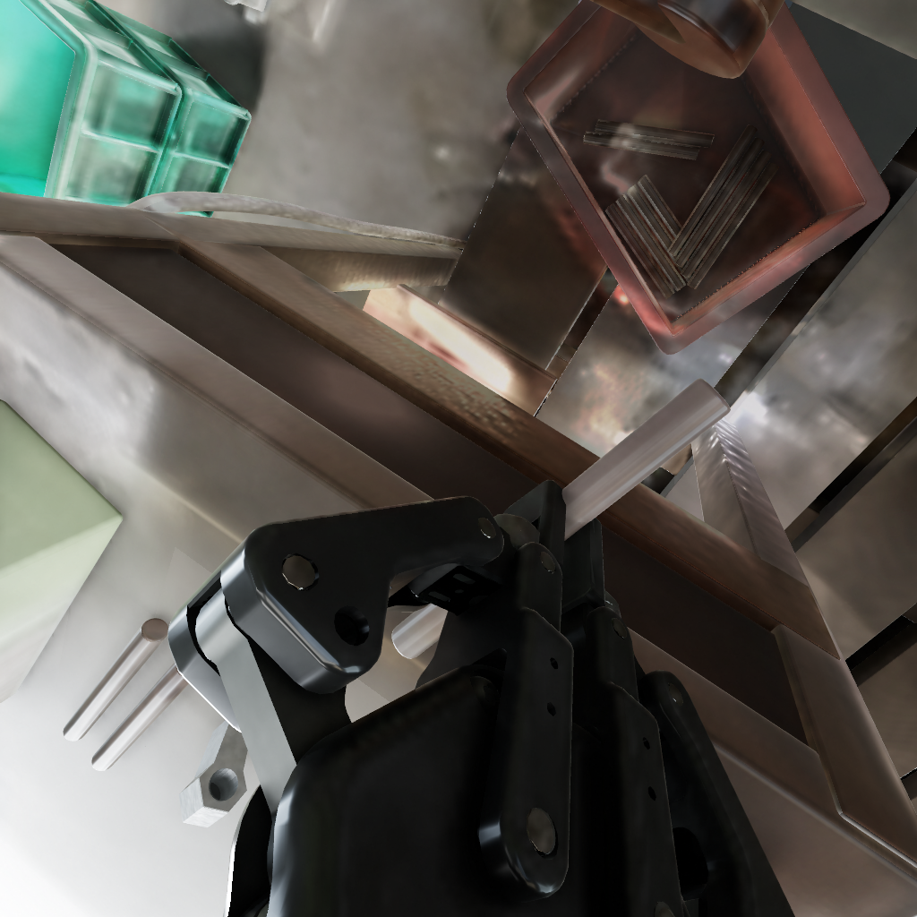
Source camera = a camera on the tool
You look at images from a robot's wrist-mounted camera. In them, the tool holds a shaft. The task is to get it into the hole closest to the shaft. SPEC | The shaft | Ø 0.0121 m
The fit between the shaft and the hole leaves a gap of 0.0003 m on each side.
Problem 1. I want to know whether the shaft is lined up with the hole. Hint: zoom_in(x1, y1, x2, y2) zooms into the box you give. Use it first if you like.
zoom_in(170, 510, 520, 860)
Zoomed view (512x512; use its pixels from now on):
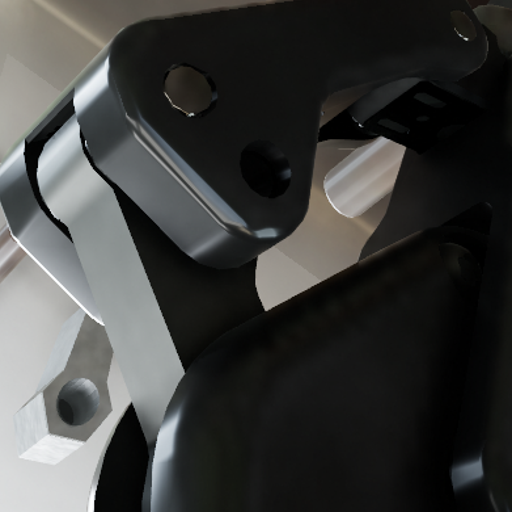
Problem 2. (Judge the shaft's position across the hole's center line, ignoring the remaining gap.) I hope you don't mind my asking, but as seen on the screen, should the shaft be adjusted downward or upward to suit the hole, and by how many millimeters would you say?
Downward, 6 mm
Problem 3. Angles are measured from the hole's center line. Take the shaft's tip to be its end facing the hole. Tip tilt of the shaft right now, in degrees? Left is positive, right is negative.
+5°
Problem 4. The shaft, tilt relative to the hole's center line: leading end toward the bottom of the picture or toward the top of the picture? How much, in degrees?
down, 7°
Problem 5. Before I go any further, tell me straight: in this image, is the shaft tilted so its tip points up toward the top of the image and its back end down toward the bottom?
No
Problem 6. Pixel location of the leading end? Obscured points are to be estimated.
[342, 194]
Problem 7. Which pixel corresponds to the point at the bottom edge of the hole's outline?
[70, 425]
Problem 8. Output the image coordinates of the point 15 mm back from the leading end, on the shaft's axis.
[386, 159]
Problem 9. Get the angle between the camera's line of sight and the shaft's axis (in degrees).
55°
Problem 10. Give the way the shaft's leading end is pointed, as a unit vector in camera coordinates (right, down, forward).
[-0.70, 0.64, 0.32]
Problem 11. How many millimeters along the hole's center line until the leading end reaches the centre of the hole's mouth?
126 mm
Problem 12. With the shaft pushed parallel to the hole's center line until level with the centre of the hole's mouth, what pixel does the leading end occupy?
[100, 383]
